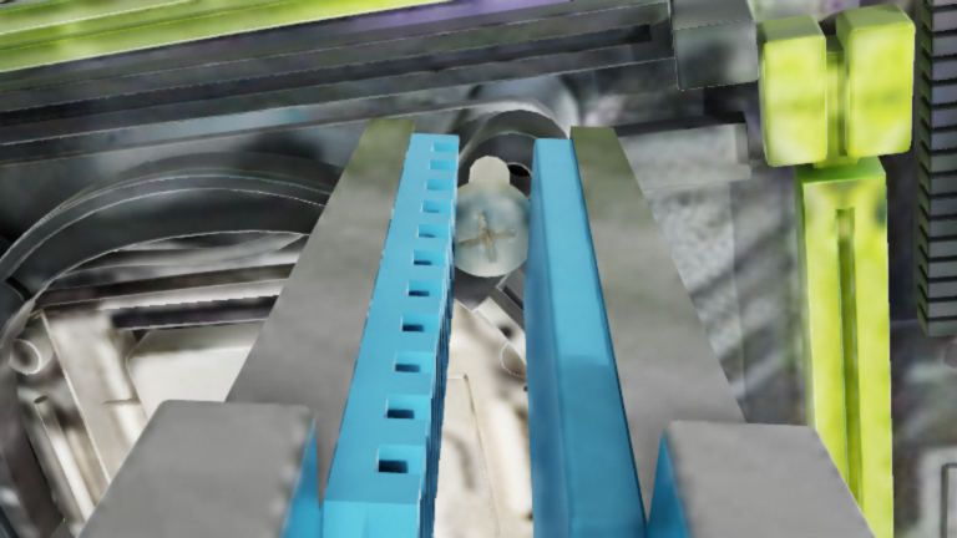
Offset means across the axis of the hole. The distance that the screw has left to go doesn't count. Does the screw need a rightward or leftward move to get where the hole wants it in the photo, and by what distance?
Rightward, 2.7 mm
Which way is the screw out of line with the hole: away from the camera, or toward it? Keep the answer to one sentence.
It is out of line toward the camera.
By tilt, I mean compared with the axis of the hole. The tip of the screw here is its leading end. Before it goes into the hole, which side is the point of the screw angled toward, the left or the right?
It's angled toward the left.
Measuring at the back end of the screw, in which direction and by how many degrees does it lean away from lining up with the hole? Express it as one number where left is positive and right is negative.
-7.1°
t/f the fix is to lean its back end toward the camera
false
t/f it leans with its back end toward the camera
true
